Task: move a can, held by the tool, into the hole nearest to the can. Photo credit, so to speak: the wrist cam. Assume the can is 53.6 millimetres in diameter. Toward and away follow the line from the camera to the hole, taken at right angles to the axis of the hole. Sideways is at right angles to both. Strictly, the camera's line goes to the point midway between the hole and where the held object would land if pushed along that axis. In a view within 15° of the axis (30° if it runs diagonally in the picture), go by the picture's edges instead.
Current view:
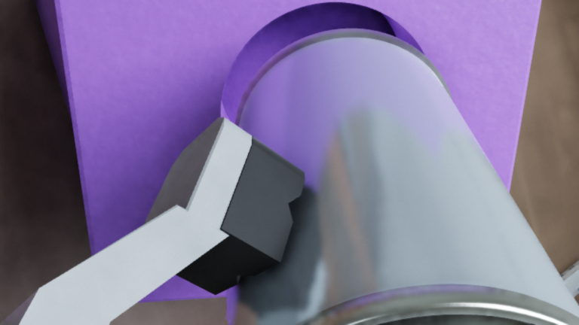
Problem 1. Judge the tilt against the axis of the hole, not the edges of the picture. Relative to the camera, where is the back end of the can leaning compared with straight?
Away from the camera
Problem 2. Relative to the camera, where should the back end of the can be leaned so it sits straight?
Toward the camera
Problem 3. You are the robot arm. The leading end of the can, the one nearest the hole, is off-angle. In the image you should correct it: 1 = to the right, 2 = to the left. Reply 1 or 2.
2
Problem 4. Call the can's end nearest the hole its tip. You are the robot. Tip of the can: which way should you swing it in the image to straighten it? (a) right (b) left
b
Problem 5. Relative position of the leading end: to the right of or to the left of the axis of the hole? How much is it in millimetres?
right, 0.8 mm
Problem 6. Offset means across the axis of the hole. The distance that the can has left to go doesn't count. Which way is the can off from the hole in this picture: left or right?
right
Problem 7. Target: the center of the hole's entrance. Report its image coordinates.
[329, 112]
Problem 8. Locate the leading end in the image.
[344, 132]
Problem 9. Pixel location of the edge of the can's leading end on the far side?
[386, 210]
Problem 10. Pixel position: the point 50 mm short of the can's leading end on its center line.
[375, 264]
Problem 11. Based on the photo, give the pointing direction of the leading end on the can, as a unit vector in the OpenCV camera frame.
[-0.04, -0.51, 0.86]
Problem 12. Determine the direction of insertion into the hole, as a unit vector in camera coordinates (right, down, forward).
[-0.12, -0.41, 0.91]
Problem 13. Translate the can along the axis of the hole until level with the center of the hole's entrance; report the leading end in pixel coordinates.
[331, 110]
